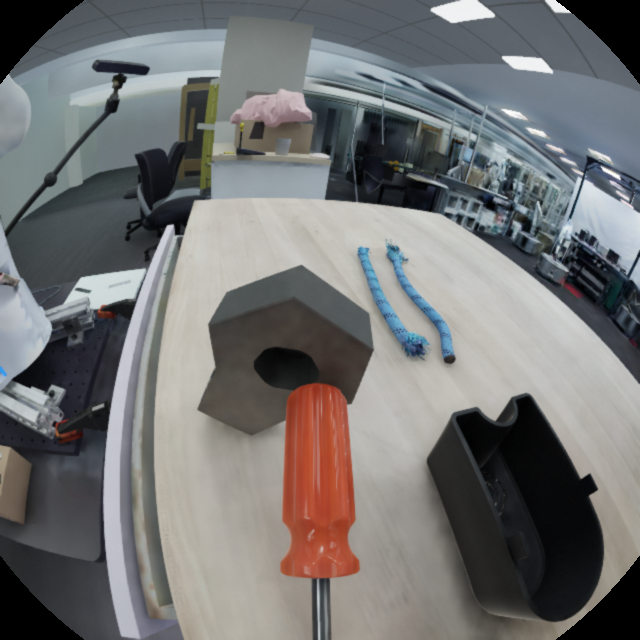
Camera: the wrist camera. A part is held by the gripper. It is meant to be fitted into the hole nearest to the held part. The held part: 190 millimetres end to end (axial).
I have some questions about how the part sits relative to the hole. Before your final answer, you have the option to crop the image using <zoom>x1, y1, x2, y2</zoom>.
<zoom>110, 230, 490, 610</zoom>
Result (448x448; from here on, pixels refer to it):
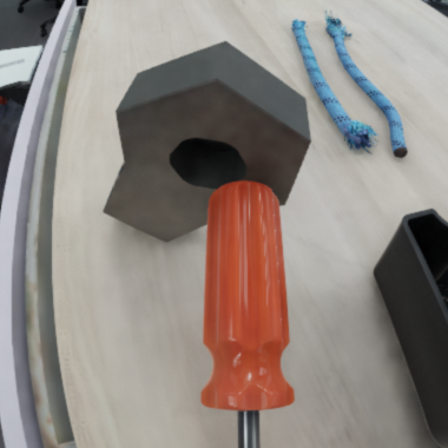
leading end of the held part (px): [243, 194]
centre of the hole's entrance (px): [207, 165]
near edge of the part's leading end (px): [247, 177]
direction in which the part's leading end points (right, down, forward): [-0.02, -0.68, 0.73]
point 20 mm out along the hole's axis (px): [200, 204]
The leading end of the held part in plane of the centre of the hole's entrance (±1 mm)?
no
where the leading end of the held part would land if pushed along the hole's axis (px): [244, 180]
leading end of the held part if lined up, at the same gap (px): [205, 179]
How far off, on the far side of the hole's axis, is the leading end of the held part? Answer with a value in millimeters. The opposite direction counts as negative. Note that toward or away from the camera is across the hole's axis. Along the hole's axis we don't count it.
6.8
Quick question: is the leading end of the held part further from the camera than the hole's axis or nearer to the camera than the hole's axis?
further
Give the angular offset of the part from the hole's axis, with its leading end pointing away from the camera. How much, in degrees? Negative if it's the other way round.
-3.7
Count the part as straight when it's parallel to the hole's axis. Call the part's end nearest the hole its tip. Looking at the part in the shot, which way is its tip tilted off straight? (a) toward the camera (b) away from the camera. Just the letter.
a
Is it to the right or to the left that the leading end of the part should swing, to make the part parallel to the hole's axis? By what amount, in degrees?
right, 5.1 deg
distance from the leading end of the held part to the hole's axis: 18.1 mm
